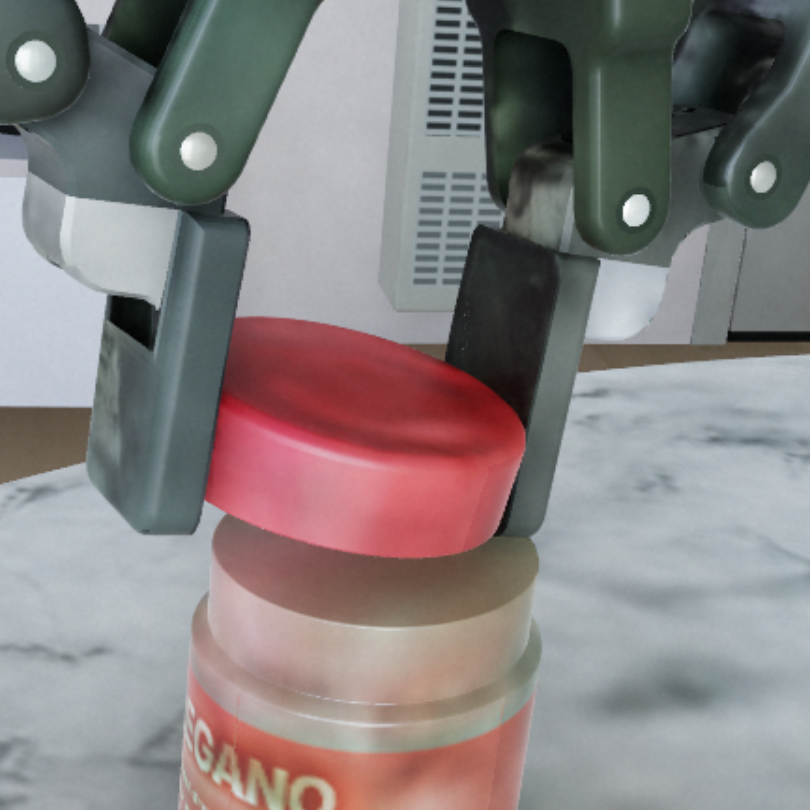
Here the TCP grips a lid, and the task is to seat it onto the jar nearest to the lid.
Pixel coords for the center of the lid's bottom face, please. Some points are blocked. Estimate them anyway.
(327, 472)

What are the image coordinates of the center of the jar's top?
(376, 543)

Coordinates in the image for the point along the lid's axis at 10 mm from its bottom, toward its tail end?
(348, 399)

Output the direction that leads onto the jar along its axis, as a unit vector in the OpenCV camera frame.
[-0.08, 0.91, 0.41]

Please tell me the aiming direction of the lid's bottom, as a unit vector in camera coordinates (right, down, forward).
[-0.27, 0.89, 0.37]

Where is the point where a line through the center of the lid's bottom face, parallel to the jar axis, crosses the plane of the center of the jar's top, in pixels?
(323, 536)

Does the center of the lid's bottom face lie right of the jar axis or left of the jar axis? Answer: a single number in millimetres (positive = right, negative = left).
-7

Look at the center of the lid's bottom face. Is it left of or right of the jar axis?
Left

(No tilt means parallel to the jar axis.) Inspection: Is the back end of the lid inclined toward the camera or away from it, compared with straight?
The back end is inclined 2° away from the camera.

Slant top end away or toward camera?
toward

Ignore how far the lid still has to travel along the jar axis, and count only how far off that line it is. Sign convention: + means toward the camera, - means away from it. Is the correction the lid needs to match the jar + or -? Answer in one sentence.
The correction is +.

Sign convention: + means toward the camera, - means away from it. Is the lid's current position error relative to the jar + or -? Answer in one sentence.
The error is -.

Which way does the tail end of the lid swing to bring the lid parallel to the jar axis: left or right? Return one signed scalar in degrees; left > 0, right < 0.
11

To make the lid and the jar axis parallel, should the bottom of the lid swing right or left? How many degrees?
Right, 11°

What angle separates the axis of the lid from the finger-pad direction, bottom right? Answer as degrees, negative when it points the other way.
-1
